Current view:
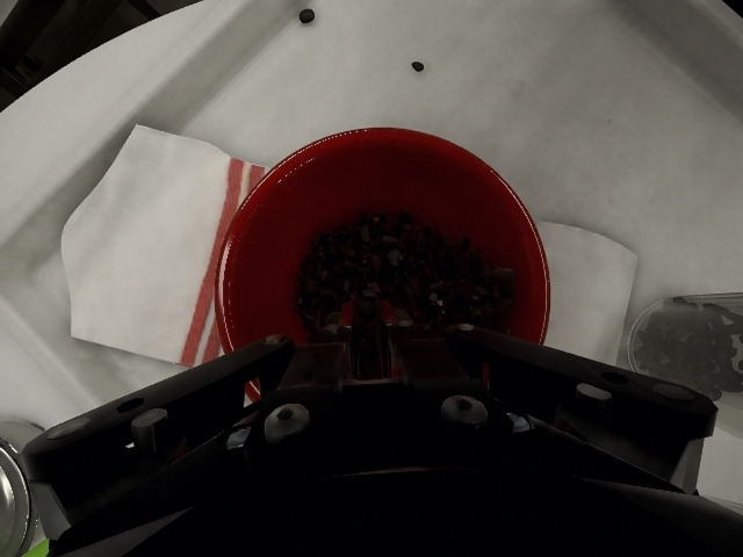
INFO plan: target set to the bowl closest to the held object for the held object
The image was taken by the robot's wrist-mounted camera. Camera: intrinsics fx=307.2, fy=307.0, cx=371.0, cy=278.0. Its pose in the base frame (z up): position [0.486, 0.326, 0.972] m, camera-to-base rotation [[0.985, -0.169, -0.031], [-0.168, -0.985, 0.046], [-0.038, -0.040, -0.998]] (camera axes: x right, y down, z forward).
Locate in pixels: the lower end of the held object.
(366, 310)
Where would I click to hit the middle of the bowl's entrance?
(380, 296)
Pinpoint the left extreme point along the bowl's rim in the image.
(226, 296)
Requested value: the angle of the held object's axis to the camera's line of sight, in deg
6
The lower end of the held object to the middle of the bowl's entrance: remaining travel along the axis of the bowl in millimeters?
Hard to tell when looking along the axis: roughly 0 to 6 mm. A look from the side would settle it.
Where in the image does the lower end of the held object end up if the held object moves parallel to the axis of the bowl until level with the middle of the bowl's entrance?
(366, 310)
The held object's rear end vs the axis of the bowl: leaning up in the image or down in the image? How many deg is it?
Can't tell exactly from this view: probably between 23 degrees up and 9 degrees down. A closer look or another angle would help.
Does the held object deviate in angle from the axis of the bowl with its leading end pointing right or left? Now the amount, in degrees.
Unclear from this view: somewhere between 26 degrees left and 7 degrees right. A closer look or another angle would help.
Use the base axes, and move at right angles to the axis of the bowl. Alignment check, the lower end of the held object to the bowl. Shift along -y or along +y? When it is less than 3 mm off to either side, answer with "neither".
+y
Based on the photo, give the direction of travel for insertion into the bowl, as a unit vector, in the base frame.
[0.00, 0.00, -1.00]
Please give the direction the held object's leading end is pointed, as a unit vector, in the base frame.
[-0.08, -0.15, -0.99]
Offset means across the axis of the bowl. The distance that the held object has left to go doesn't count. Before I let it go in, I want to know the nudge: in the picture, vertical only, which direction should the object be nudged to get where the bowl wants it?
Up
